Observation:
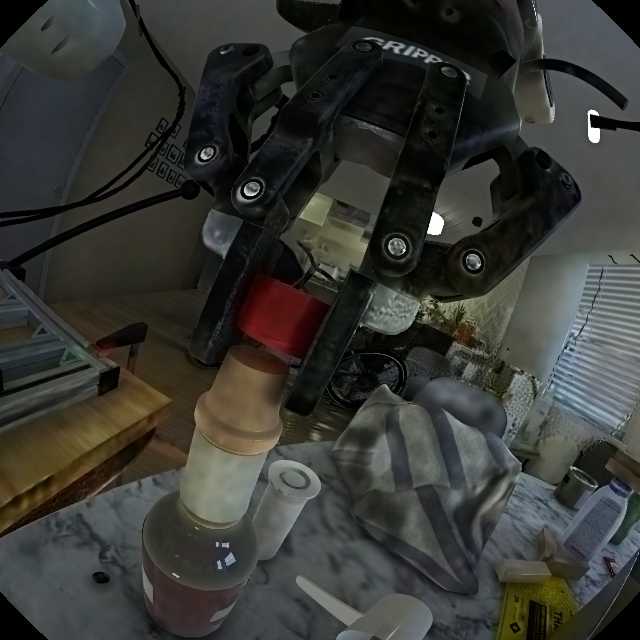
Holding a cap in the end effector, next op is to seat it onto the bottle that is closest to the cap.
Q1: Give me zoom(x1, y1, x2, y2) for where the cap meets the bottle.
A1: zoom(180, 290, 330, 440)
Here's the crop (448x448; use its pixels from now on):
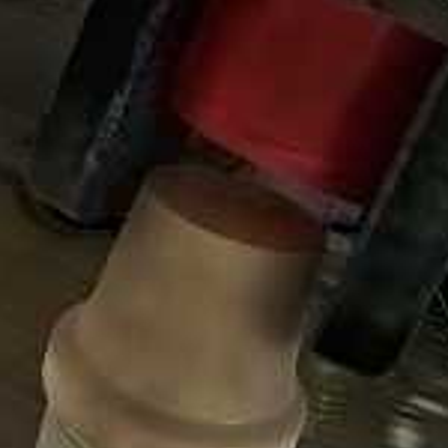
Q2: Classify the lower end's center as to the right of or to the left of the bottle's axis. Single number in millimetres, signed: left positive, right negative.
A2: -2.4
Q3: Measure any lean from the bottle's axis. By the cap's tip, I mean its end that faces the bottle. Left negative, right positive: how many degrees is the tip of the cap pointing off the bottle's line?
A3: -4°
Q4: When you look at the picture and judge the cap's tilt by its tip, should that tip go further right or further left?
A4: The tip should go further right.
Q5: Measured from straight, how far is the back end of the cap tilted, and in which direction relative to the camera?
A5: 6°, away from the camera
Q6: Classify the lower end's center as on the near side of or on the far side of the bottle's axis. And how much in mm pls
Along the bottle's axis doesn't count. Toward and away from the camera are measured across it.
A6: far side, 3.1 mm
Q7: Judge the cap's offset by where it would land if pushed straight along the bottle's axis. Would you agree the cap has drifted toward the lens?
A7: No
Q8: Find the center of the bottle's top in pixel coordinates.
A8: x=238, y=204
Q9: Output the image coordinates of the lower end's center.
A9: x=285, y=153
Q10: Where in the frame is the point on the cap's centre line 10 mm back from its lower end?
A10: x=329, y=55
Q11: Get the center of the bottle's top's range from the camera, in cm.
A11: 7.9 cm
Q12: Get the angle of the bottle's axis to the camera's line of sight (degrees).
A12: 71 degrees
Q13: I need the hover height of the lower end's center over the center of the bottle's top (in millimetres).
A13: 5.3 mm
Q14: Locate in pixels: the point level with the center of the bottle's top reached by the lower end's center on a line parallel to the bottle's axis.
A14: x=266, y=203
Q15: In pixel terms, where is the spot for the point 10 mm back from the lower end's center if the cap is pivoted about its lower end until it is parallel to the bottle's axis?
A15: x=323, y=53
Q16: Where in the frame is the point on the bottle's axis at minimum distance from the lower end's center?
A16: x=257, y=152
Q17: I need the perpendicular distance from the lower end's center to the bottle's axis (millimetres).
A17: 3.9 mm
